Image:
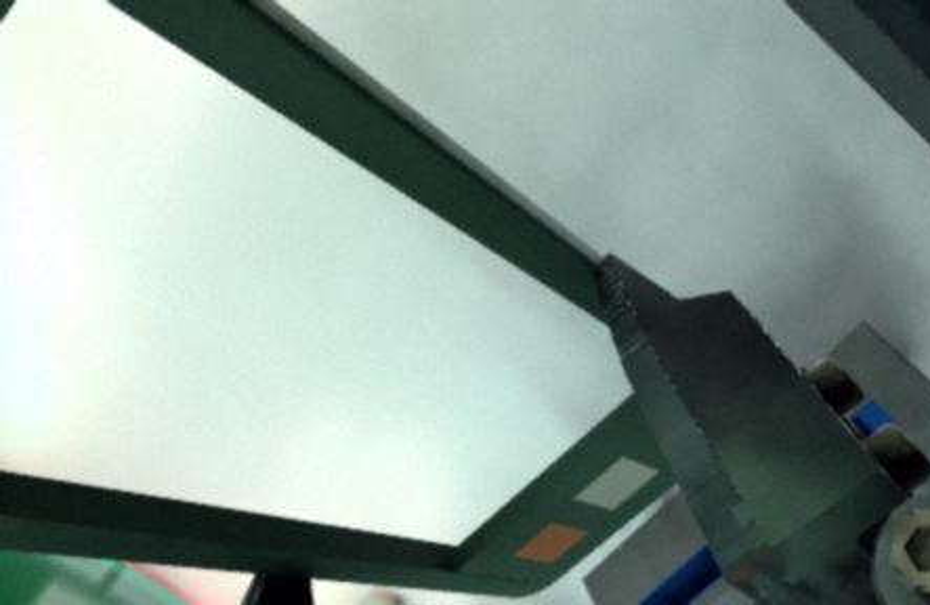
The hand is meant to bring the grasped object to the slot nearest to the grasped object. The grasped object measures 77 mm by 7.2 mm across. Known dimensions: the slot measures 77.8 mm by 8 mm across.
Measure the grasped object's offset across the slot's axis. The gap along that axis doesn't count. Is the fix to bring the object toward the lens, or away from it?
Toward the lens, 10.9 mm.

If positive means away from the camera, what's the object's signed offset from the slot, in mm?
+10.9 mm

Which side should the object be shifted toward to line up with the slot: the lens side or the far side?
the lens side

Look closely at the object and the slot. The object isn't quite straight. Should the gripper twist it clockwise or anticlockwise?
anticlockwise

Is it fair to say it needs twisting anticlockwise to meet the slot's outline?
Yes

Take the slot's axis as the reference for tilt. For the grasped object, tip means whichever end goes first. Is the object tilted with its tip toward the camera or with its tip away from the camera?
It's tilted 4° with its tip away from the camera.

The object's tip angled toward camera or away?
away

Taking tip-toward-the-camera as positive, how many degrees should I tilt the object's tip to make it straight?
4 degrees
